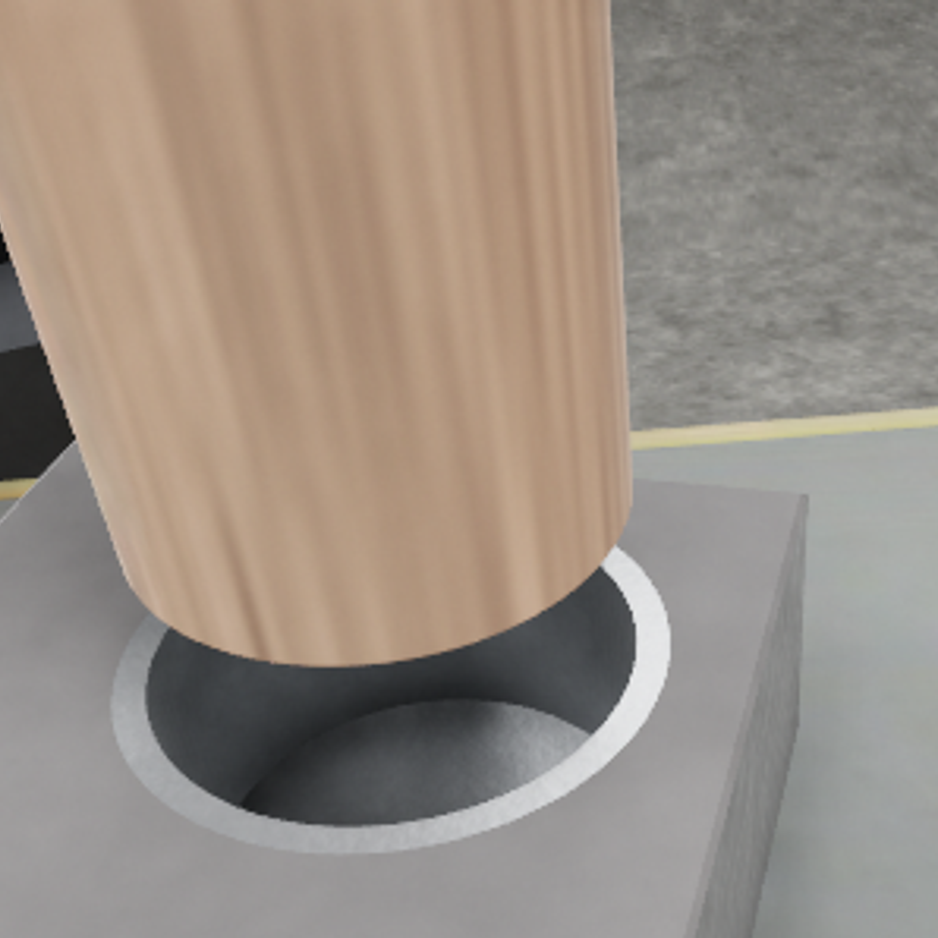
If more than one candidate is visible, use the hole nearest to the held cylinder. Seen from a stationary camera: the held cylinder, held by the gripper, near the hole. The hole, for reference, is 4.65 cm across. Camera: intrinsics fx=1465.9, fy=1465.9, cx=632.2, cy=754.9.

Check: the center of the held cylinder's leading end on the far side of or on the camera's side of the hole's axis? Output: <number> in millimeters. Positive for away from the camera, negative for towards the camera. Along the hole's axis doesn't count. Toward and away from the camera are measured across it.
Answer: -2.2
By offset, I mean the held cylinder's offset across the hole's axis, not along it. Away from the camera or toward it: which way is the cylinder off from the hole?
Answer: toward
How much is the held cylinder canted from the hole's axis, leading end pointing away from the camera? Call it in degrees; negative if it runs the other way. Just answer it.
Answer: 1
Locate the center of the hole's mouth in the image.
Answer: (393, 650)
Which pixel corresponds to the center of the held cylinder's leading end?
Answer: (379, 501)
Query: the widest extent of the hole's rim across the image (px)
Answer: 495 px
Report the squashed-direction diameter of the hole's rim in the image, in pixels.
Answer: 305 px
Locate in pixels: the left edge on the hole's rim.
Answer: (145, 696)
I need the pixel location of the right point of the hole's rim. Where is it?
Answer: (630, 606)
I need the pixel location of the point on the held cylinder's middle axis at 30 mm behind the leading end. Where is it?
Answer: (310, 152)
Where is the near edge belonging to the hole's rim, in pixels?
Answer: (426, 819)
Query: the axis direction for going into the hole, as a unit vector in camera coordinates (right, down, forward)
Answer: [0.05, 0.72, 0.69]
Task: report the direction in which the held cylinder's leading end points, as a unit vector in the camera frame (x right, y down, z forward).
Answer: [0.04, 0.71, 0.70]
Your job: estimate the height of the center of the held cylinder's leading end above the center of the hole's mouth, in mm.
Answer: 17.9 mm
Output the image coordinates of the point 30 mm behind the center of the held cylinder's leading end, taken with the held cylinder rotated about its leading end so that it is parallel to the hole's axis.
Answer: (310, 149)
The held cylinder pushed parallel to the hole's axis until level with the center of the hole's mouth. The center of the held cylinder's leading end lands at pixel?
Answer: (410, 662)
